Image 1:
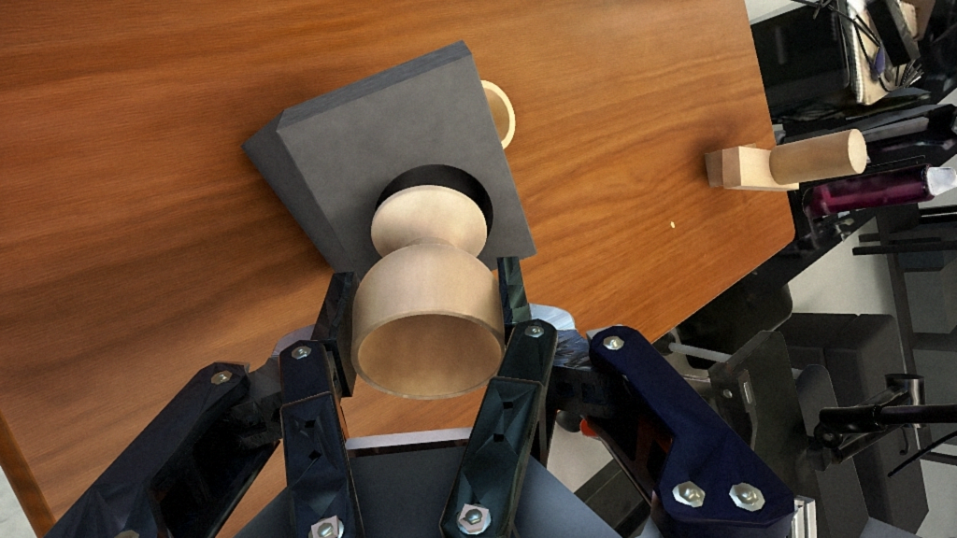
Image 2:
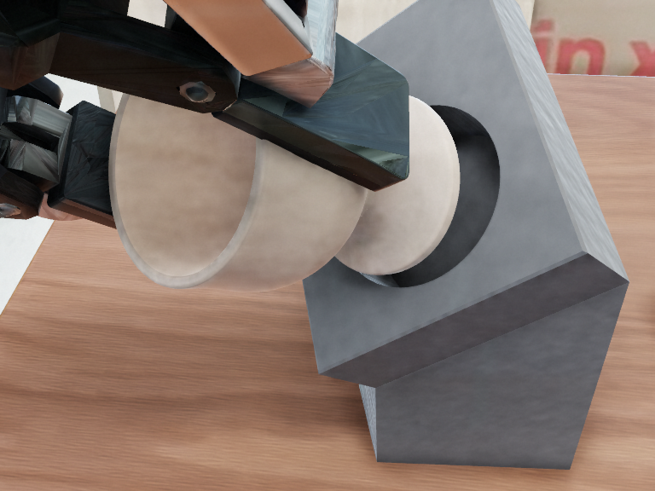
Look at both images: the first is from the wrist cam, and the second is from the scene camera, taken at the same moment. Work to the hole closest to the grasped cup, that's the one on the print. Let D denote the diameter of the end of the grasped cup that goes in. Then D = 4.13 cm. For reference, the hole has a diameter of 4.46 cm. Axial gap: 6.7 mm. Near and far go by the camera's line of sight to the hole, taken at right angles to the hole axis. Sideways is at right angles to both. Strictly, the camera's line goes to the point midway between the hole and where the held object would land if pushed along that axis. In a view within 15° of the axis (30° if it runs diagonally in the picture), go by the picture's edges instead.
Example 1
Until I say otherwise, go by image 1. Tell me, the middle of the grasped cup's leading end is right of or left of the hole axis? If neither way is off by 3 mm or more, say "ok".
ok

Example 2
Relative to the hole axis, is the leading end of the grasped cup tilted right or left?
right

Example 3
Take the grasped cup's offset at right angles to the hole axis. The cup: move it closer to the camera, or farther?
Farther

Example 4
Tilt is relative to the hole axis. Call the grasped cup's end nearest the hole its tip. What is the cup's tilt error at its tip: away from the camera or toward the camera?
The tip is off by 13° toward the camera.
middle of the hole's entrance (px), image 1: (434, 220)
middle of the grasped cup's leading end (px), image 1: (429, 228)
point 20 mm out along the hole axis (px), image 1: (440, 247)
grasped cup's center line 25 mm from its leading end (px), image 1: (430, 278)
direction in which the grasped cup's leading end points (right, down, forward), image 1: [-0.07, -0.73, 0.68]
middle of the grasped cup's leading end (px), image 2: (387, 184)
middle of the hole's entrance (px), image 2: (412, 194)
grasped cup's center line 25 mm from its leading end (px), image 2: (308, 174)
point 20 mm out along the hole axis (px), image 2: (360, 164)
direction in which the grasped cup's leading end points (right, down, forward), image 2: [0.70, 0.03, 0.72]
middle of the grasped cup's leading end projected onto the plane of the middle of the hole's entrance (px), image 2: (403, 194)
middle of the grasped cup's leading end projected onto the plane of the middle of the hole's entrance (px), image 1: (427, 219)
